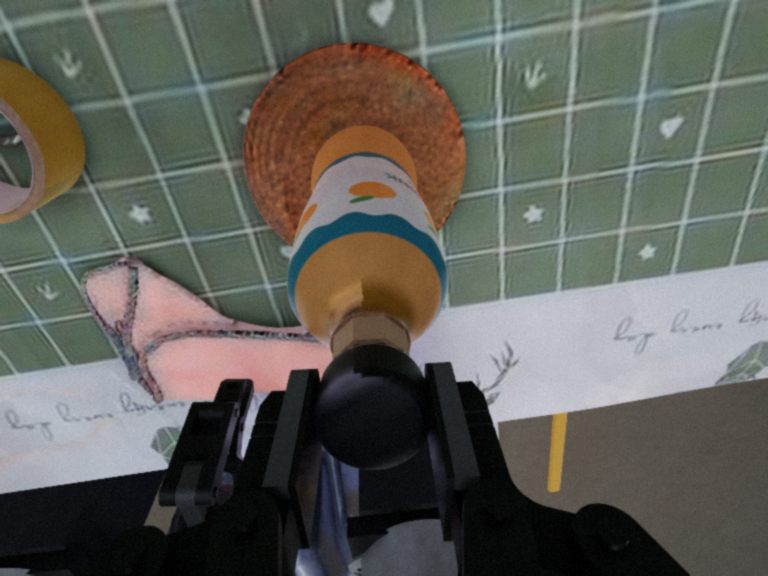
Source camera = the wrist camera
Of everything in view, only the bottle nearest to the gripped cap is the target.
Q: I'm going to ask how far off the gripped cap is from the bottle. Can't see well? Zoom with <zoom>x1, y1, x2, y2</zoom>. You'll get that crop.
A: <zoom>260, 320, 440, 500</zoom>
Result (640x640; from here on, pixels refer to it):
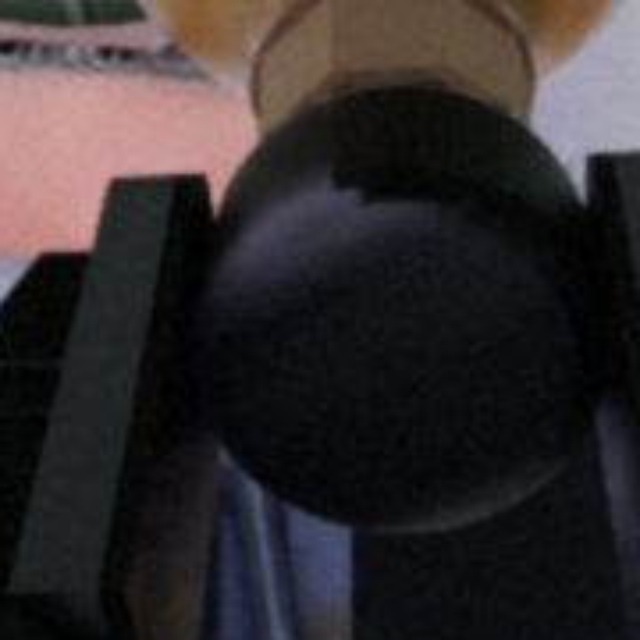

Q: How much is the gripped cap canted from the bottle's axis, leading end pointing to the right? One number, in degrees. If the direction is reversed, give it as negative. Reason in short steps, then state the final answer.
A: Leading end at (401, 241)
10 mm back along its center line: (401, 312)
If it were straight, that would be at (404, 336)
The difference has a component of 2.3 px to the left
At about 13.36 px/mm, that's 2.3 / 13.36 = 0.2 mm
Its tail end leans asin(0.2 / 10) = 1° that way, so its leading end points to the right
Answer: 1

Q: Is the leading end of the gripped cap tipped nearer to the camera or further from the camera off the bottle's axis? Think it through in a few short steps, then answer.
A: Leading end at (401, 241)
10 mm back along its center line: (401, 312)
If it were straight, that would be at (404, 336)
The difference has a component of 21.2 px nearer to the camera
At about 9.44 px/mm, that's 21.2 / 9.44 = 2.2 mm
Its tail end leans asin(2.2 / 10) = 13° that way, so its leading end points further from the camera
Answer: Further
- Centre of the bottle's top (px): (395, 177)
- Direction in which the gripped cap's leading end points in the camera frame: [-0.03, -0.32, 0.95]
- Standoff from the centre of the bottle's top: 7.9 mm
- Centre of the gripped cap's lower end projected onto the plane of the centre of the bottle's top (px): (398, 174)
